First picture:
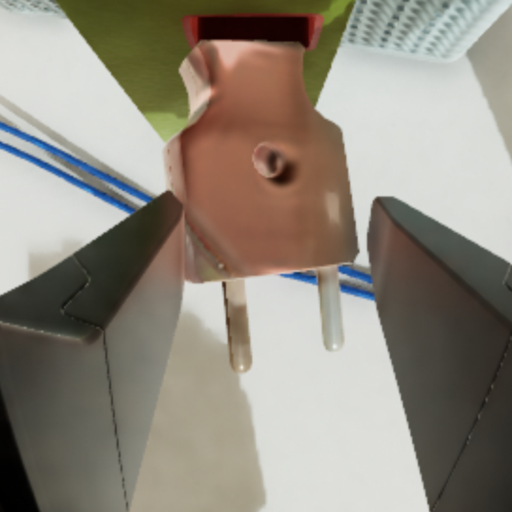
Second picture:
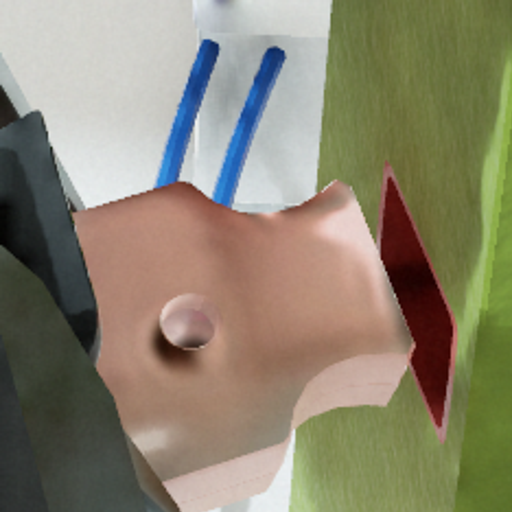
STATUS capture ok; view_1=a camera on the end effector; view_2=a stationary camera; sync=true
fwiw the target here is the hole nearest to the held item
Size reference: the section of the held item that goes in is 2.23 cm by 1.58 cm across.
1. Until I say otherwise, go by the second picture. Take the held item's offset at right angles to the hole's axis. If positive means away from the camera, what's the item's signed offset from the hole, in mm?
+1.7 mm
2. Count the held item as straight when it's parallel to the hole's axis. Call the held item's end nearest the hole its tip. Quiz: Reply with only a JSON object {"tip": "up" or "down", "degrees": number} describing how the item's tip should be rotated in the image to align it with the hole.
{"tip": "down", "degrees": 5}
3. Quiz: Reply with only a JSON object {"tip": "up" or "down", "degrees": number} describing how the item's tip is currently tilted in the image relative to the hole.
{"tip": "up", "degrees": 5}
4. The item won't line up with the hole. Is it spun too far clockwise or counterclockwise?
It's spun 20° too far clockwise.
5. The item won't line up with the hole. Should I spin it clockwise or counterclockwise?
Spin it 20° counterclockwise.
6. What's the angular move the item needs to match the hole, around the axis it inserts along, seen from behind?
20 degrees counterclockwise
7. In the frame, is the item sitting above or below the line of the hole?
Above
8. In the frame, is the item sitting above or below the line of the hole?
Above
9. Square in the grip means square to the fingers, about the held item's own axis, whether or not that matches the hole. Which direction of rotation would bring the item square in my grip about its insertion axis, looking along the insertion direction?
Counterclockwise
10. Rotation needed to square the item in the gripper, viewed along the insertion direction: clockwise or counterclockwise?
Counterclockwise
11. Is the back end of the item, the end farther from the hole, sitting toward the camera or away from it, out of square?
Toward the camera
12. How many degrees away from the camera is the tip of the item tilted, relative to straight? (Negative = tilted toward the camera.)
5°
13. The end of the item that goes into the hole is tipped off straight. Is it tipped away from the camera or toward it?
away
